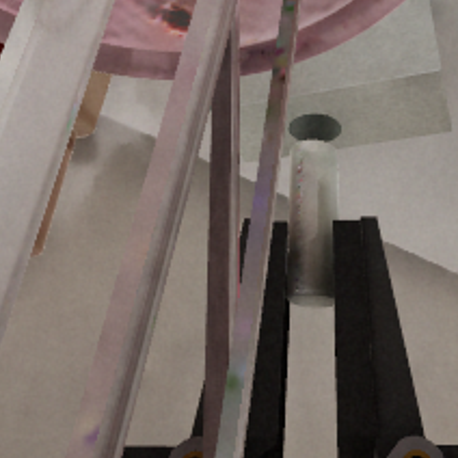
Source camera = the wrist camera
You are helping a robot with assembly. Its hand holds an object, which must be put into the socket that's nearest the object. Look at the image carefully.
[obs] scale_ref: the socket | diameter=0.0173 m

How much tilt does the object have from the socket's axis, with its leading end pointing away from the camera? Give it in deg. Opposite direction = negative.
-2
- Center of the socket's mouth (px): (314, 129)
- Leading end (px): (313, 148)
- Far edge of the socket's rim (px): (314, 143)
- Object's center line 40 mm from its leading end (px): (311, 274)
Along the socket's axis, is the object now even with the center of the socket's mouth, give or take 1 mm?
No
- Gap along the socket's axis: 7.5 mm
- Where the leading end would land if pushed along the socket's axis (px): (314, 128)
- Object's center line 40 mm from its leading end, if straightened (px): (312, 272)
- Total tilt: 3°
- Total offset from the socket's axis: 0.3 mm
